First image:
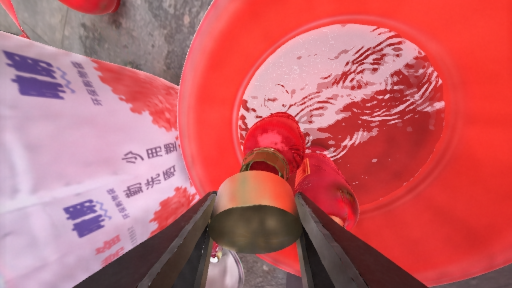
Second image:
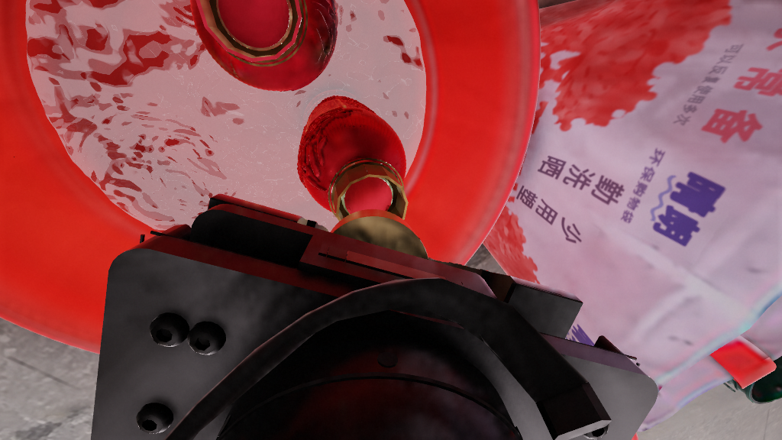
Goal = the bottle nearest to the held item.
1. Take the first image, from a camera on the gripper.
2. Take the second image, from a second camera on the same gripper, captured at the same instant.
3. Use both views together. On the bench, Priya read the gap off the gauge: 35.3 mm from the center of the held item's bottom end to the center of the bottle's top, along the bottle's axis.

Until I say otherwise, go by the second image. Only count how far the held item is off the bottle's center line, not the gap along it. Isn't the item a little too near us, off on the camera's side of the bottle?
No

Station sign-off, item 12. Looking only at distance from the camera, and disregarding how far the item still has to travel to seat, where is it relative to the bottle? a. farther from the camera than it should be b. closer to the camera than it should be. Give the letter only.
a

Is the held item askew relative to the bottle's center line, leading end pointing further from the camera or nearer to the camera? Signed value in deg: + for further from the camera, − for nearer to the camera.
19

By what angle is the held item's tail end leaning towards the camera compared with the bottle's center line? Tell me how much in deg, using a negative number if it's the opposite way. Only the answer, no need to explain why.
19

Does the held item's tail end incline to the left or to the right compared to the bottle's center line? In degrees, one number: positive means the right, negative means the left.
-3

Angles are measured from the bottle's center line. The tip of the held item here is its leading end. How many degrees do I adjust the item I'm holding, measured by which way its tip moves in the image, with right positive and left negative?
-3°
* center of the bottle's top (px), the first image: [260, 181]
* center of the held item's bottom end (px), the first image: [255, 197]
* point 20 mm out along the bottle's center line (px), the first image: [255, 195]
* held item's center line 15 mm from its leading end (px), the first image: [255, 220]
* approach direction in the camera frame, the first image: [0.24, -0.32, 0.92]
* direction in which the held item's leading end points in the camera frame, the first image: [0.00, -0.54, 0.84]
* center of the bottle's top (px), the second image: [372, 208]
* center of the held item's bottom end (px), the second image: [372, 256]
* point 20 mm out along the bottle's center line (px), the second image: [379, 225]
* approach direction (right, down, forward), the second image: [-0.23, -0.46, 0.86]
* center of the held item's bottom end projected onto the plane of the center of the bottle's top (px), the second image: [361, 223]
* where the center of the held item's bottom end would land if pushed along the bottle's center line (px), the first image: [265, 171]

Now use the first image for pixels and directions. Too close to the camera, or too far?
Too close.
